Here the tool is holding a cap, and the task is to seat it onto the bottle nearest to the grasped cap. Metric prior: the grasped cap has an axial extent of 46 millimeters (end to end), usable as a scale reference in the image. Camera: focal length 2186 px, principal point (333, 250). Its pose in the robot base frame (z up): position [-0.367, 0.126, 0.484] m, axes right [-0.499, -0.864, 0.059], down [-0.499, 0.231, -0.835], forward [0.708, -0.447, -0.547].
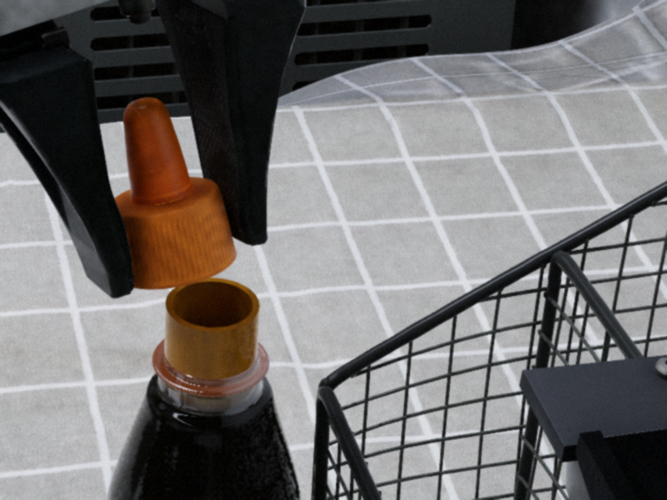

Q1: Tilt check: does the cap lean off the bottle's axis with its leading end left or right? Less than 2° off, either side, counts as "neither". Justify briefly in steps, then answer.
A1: Leading end at (177, 266)
30 mm back along its center line: (155, 158)
If it were straight, that would be at (180, 168)
The difference has a component of 25.4 px left
At about 3.93 px/mm, that's 25.4 / 3.93 = 6.5 mm
Its back end leans asin(6.5 / 30) = 13° that way, so its leading end points right
Answer: Right
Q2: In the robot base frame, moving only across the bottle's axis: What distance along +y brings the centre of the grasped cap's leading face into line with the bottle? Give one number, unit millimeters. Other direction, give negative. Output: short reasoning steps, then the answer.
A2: Move right ≈ 9.5 mm, along [-0.47, -0.88, 0.00]
Move farther from the camera ≈ 4.2 mm, along [0.88, -0.47, 0.00]
y: 9.5 × -0.88 + 4.2 × -0.47 = -10.3 mm
Answer: -10.3
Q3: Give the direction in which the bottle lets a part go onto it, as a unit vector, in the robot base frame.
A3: [0.00, 0.00, -1.00]
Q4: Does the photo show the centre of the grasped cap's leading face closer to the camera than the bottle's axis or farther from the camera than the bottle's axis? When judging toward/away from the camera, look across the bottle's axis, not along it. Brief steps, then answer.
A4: Leading end at (177, 266), bottle at (212, 304)
Gap along the axis ≈ 14.6 mm
Pushed straight on, it lands at (176, 312)
Its miss has a component of 9.1 px closer to the camera
Scale that way ≈ 2.15 px/mm
Offset = 9.1 / 2.15 = 4.2 mm
Answer: Closer
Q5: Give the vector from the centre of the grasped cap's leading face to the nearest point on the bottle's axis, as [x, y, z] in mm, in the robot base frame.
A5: [-0.7, -10.4, 0.0]
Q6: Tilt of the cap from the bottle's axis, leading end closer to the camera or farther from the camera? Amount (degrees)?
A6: 13° closer
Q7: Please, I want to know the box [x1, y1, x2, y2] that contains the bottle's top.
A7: [165, 277, 259, 331]
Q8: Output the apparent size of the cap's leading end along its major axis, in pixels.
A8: 122
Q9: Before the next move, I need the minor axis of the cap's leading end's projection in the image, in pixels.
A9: 41
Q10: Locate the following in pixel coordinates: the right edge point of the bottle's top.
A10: (260, 305)
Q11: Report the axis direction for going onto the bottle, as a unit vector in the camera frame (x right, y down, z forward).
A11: [-0.06, 0.84, 0.55]
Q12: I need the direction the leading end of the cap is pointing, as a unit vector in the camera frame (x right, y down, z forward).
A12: [0.17, 0.92, 0.34]
